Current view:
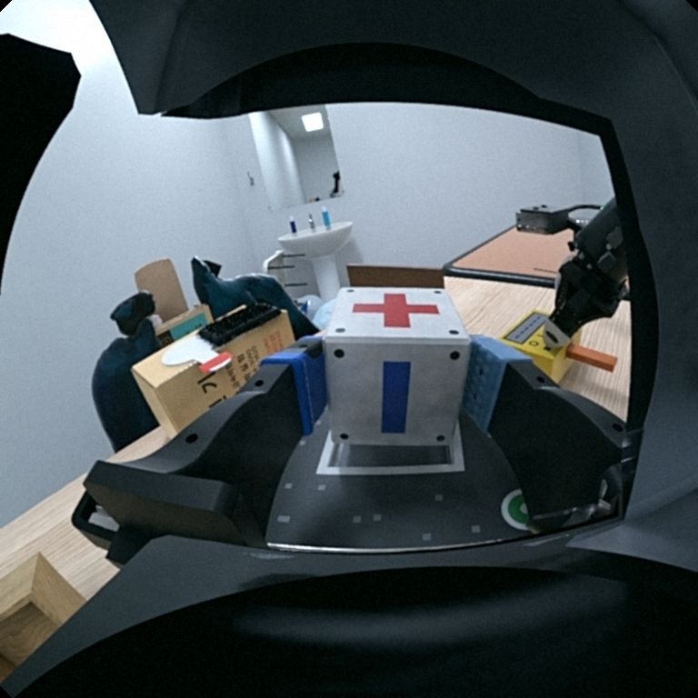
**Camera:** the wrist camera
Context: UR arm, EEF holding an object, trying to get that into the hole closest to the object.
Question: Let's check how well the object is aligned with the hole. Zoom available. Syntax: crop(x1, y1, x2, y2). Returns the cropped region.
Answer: crop(280, 290, 540, 550)
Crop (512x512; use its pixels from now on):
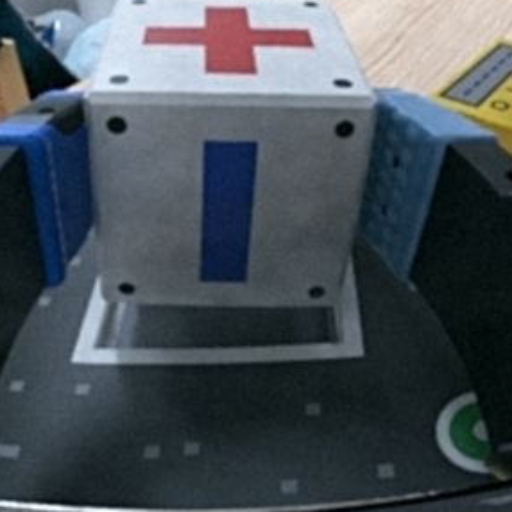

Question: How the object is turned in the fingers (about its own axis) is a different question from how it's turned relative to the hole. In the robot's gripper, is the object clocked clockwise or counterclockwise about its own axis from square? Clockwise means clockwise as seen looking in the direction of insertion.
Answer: clockwise

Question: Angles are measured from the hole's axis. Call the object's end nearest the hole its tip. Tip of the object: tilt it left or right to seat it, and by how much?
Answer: Right by 9°

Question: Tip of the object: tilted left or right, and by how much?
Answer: Left by 9°

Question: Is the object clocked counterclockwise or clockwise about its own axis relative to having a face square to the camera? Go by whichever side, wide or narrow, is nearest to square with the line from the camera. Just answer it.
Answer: counterclockwise

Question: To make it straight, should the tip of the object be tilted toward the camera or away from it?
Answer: The tip should be tilted 2° toward the camera.

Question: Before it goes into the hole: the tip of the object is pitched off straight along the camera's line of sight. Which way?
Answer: Away from the lens

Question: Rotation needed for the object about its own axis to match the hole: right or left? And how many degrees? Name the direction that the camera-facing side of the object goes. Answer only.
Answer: 4° left

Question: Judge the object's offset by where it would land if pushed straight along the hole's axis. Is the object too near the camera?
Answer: No

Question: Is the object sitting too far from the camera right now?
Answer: Yes

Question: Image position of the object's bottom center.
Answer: (220, 233)

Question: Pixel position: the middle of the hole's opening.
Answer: (222, 264)

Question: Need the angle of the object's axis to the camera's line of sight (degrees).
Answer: 50

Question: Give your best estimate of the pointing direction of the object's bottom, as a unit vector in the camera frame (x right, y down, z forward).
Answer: [0.03, 0.86, 0.50]

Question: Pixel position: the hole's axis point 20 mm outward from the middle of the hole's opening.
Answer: (212, 193)

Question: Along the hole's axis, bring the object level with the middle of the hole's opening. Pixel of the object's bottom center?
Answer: (223, 253)
